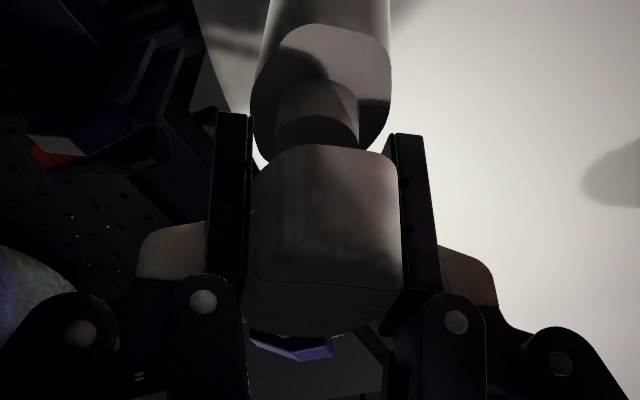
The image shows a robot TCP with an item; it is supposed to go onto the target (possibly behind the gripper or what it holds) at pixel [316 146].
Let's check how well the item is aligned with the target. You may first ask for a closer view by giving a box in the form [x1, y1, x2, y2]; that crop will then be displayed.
[180, 80, 490, 390]
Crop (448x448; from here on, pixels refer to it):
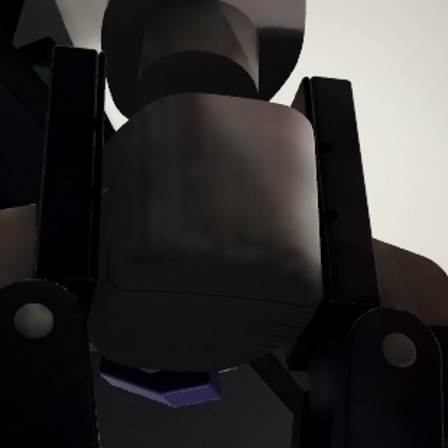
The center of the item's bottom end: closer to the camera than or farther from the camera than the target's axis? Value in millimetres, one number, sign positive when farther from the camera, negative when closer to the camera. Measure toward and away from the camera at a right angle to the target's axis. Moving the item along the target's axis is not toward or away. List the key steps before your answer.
Leading end at (198, 181), target at (197, 95)
Gap along the axis ≈ 14.1 mm
Pushed straight on, it lands at (203, 108)
Its miss has a component of 12.4 px farther from the camera
Scale that way ≈ 4.6 px/mm
Offset = 12.4 / 4.6 = 2.7 mm
So: +2.7
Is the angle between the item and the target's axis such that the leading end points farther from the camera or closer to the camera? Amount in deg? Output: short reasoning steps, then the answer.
If it were straight, the item would be seen about 51° from end-on
It's seen about 62° from end-on
Its tail end leans 62 - 51 = 11° farther from the camera, so its leading end points closer to the camera
So: 11 deg closer
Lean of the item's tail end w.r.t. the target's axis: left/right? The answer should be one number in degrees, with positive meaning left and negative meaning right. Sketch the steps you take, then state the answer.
Leading end at (198, 181)
20 mm back along its center line: (198, 314)
If it were straight, that would be at (190, 302)
The difference has a component of 8.6 px right
At about 7.68 px/mm, that's 8.6 / 7.68 = 1.1 mm
Its tail end leans asin(1.1 / 20) = 3° that way, so its leading end points left
So: -3
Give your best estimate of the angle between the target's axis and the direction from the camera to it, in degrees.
46
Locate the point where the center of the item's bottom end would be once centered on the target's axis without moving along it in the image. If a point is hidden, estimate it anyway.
(191, 168)
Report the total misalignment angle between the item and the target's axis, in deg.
11
